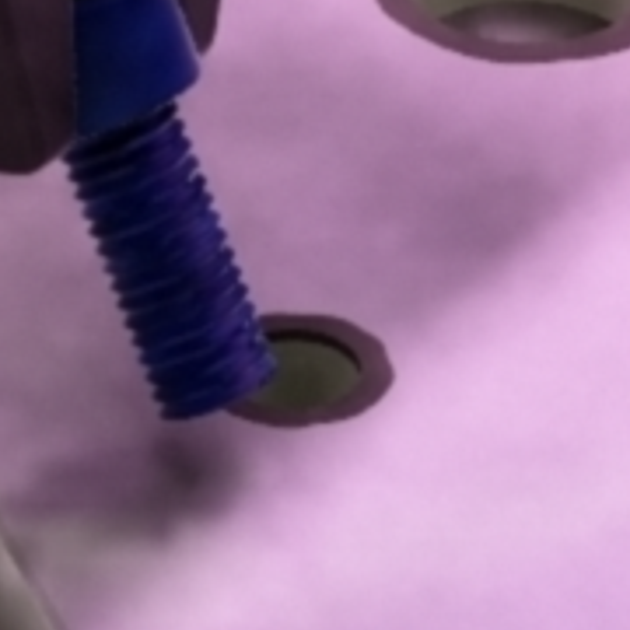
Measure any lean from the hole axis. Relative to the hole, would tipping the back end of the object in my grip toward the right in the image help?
Yes
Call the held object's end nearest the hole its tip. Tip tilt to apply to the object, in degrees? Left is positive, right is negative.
+21°
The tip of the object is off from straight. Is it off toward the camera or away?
toward
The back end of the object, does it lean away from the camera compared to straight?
Yes
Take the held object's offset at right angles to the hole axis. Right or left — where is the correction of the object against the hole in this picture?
Right
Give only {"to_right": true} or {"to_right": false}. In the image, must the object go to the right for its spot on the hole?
{"to_right": true}
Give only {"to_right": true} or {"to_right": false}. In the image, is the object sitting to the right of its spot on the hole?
{"to_right": false}
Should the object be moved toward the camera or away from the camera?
away from the camera
